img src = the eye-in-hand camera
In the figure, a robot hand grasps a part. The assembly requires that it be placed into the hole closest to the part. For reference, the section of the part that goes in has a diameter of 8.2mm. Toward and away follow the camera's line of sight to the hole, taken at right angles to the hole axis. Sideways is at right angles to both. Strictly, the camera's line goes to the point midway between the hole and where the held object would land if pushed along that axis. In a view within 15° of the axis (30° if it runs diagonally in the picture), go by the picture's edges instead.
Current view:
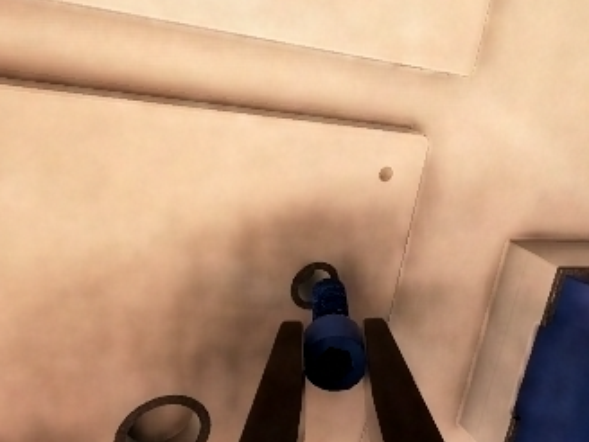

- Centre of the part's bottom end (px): (328, 292)
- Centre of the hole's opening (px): (315, 286)
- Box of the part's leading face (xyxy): [311, 277, 345, 307]
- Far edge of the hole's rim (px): (325, 297)
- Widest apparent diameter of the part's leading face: 34 px
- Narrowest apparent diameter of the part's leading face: 30 px
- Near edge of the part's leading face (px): (319, 280)
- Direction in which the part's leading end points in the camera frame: [-0.02, -0.31, 0.95]
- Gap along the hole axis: 2.1 mm
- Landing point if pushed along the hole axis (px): (325, 288)
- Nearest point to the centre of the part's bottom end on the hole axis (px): (318, 290)

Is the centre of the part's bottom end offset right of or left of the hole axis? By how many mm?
1.4 mm right

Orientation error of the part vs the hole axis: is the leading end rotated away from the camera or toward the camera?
Away

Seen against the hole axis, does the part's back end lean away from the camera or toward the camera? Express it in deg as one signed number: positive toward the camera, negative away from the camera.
+13.6

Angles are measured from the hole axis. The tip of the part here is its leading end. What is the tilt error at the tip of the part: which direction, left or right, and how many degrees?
Right, 17.4°

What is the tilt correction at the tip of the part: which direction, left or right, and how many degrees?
Left, 17.4°

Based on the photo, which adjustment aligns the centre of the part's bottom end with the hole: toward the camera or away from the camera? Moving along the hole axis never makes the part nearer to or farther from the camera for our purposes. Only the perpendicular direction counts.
Toward
